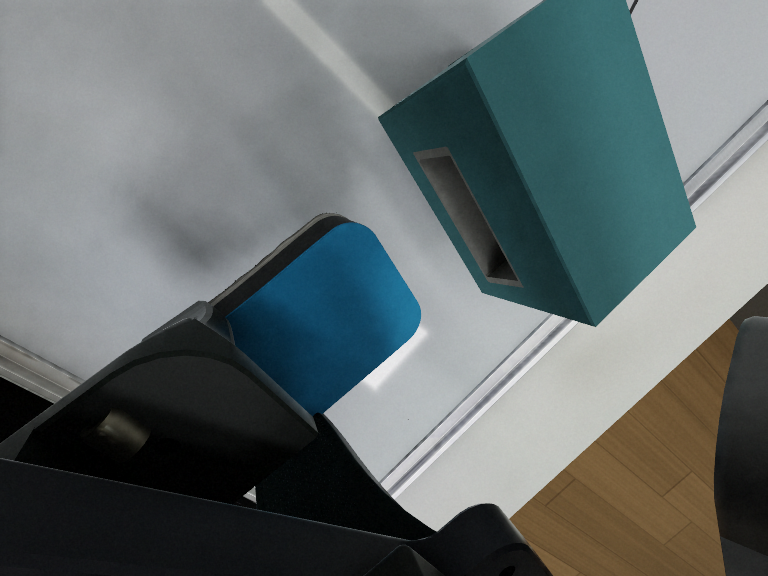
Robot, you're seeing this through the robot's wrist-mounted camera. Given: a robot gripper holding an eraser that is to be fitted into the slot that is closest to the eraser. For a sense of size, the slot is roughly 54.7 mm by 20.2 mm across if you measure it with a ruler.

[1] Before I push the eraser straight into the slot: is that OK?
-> No. Twist the eraser 10° counterclockwise, as seen from its back end. Move the eraser 7.2 mm down in the image and 2.1 mm away from the camera. Then push it straight in.
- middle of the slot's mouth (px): [469, 222]
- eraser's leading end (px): [388, 262]
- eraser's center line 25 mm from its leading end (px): [331, 310]
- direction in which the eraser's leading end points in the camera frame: [0.76, -0.63, 0.17]
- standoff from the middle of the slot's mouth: 33.5 mm
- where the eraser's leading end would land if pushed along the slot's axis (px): [458, 205]
